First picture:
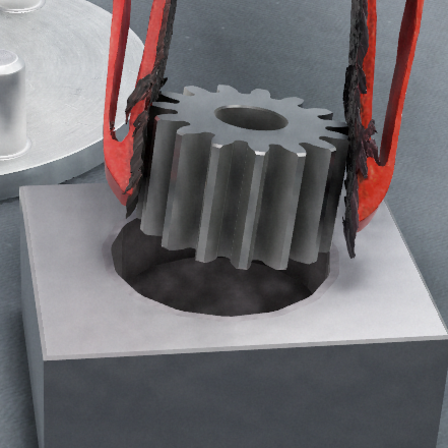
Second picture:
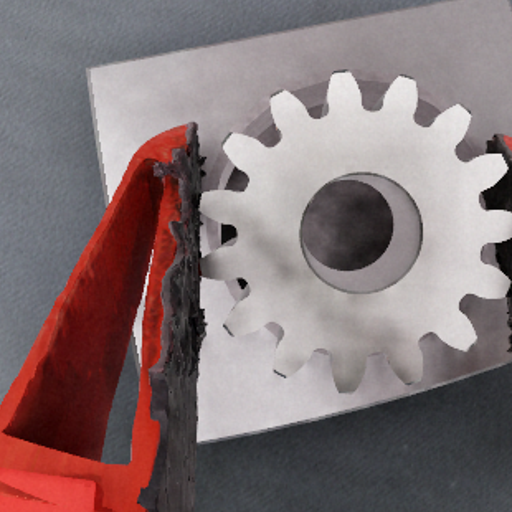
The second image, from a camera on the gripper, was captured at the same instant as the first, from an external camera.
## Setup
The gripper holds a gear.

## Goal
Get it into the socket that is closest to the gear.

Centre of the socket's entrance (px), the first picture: [221, 254]
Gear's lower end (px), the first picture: [233, 229]
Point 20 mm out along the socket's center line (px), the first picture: [225, 172]
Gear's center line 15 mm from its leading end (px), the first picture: [243, 164]
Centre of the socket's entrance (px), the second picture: [356, 208]
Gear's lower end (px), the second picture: [347, 225]
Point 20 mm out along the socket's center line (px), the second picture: [379, 188]
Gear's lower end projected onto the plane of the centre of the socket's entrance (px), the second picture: [343, 228]
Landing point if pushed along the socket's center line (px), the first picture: [232, 247]
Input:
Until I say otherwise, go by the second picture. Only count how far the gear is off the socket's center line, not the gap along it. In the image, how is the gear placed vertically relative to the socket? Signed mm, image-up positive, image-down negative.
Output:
-3.4 mm
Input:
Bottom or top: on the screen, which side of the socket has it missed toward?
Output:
bottom
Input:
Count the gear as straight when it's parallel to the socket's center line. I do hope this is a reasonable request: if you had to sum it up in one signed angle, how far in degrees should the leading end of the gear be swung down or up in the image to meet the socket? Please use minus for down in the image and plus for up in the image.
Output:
-9°
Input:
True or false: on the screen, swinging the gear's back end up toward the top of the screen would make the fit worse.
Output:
False
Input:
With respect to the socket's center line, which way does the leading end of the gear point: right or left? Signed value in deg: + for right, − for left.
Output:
5
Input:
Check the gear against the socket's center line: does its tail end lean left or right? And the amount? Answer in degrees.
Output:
5 degrees left
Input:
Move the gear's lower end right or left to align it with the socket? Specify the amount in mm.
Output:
2.3 mm right
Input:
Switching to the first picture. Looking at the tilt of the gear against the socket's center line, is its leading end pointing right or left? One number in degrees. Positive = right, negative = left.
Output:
-5
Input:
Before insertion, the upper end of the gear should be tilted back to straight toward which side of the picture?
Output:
Left
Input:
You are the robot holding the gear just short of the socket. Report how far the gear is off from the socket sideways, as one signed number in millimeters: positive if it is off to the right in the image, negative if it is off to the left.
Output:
+2.4 mm
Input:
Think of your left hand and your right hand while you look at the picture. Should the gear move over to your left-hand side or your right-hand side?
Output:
It should move over to the left-hand side.
